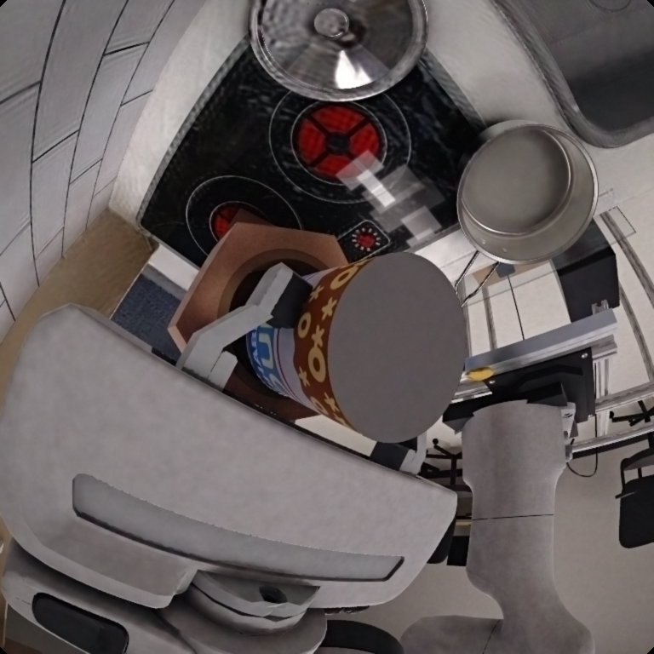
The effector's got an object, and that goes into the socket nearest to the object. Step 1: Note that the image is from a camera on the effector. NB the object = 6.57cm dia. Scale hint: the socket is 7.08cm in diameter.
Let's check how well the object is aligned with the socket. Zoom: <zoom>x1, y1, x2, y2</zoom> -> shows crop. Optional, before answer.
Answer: <zoom>150, 160, 490, 500</zoom>
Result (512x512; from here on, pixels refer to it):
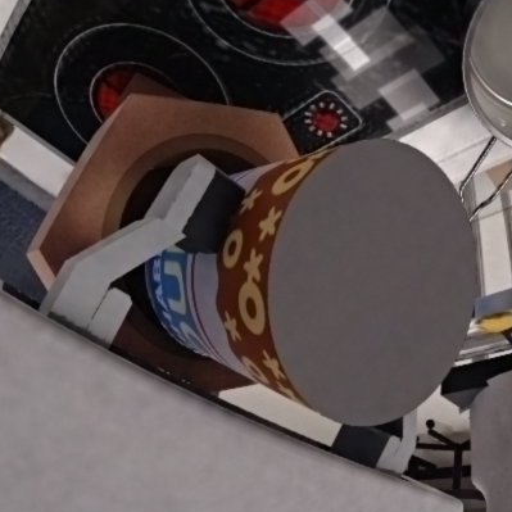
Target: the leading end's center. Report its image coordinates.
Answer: [233, 267]
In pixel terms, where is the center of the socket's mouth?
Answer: [213, 245]
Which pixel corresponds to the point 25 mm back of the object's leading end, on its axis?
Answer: [268, 271]
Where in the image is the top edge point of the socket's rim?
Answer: [210, 148]
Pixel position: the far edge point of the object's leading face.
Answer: [308, 263]
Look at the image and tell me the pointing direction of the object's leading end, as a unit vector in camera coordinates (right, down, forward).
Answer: [-0.50, -0.02, 0.87]
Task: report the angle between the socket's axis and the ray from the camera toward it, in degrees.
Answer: 27
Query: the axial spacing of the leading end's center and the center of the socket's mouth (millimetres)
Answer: 2.6
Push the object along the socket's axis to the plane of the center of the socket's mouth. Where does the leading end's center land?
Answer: [229, 267]
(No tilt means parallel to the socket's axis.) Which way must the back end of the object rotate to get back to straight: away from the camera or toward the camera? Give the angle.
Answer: Away from the camera, 3°
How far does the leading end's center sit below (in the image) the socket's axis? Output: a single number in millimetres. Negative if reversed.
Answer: 8.1
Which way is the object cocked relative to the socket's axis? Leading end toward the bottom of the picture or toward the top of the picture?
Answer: up
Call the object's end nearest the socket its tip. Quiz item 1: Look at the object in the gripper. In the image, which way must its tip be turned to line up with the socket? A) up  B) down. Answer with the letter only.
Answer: B
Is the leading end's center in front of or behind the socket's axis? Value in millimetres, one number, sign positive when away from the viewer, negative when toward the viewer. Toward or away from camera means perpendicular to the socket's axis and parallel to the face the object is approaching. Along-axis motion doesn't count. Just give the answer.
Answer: 6.1
